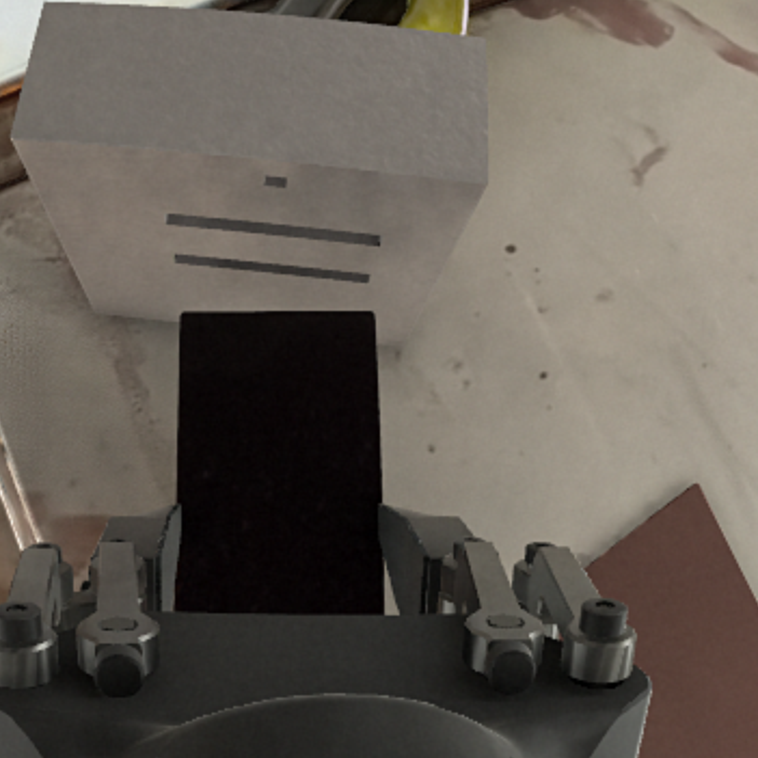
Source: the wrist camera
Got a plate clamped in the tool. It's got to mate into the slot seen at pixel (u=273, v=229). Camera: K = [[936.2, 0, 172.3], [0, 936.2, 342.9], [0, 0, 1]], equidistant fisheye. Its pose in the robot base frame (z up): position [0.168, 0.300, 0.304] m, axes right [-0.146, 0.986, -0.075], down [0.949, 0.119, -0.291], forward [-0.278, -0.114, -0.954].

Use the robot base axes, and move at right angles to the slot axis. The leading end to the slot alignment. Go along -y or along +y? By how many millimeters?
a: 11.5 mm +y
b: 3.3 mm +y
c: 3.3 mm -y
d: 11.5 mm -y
c
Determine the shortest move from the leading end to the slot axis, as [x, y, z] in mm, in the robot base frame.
[0.0, -3.3, 16.3]
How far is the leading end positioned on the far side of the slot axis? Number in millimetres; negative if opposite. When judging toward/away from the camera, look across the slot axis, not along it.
16.3
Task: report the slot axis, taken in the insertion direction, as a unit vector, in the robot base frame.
[-1.00, -0.01, 0.00]
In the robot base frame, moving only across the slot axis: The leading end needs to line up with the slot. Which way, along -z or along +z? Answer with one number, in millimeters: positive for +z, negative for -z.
16.3
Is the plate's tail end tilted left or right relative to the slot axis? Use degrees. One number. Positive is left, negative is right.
-7
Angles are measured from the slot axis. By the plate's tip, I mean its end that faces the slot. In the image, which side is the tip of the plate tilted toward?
Left
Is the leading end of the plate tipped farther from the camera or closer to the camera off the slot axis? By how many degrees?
1° farther
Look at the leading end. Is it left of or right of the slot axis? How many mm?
3.5 mm right
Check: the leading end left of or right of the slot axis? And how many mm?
3.5 mm right
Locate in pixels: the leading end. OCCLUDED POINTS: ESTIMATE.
(277, 312)
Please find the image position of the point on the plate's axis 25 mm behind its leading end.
(279, 404)
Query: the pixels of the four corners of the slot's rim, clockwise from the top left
(163, 213), (384, 235), (380, 246), (165, 224)
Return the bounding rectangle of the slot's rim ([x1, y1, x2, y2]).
[163, 213, 384, 246]
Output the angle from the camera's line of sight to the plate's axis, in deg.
70
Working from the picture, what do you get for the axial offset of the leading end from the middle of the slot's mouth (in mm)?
16.4
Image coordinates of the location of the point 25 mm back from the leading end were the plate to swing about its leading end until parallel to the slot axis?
(267, 404)
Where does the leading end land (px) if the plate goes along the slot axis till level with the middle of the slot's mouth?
(283, 255)
